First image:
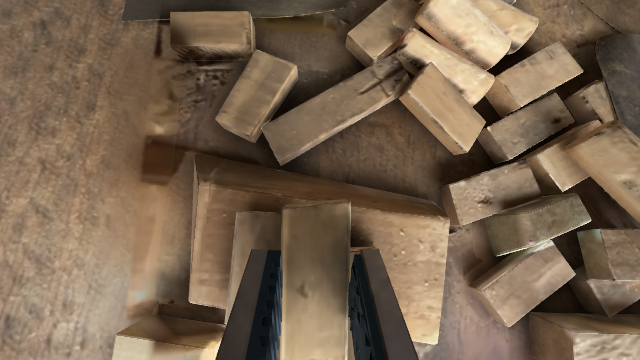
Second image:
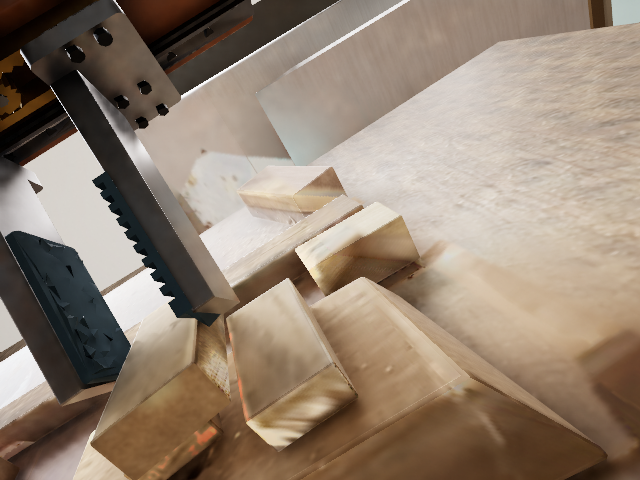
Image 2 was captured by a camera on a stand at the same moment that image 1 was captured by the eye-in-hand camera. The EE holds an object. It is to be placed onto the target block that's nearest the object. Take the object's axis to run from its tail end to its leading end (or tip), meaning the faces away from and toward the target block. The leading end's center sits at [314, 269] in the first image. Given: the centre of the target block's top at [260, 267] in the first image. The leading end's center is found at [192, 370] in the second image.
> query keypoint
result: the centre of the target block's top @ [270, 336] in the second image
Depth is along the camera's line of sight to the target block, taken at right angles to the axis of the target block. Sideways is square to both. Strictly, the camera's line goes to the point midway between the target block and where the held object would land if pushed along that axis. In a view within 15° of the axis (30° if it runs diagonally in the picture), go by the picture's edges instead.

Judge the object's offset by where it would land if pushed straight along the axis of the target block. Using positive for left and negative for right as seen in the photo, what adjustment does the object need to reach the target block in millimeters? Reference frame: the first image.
+21.2 mm
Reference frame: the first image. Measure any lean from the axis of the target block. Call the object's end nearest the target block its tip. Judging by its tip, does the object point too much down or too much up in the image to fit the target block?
up
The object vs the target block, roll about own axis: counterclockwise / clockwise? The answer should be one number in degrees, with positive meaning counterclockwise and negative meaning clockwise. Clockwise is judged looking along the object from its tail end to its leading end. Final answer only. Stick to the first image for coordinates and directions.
+2
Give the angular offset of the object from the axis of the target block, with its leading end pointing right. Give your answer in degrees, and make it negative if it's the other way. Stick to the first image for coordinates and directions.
-1
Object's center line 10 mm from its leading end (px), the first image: [314, 280]
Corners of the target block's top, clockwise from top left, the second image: [224, 317], [288, 275], [335, 362], [243, 426]
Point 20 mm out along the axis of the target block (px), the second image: [229, 286]
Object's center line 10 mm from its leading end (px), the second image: [167, 344]
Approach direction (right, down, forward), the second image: [0.45, 0.75, 0.48]
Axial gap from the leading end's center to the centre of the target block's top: 5.6 mm
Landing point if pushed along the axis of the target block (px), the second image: [205, 382]
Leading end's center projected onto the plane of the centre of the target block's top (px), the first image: [314, 266]
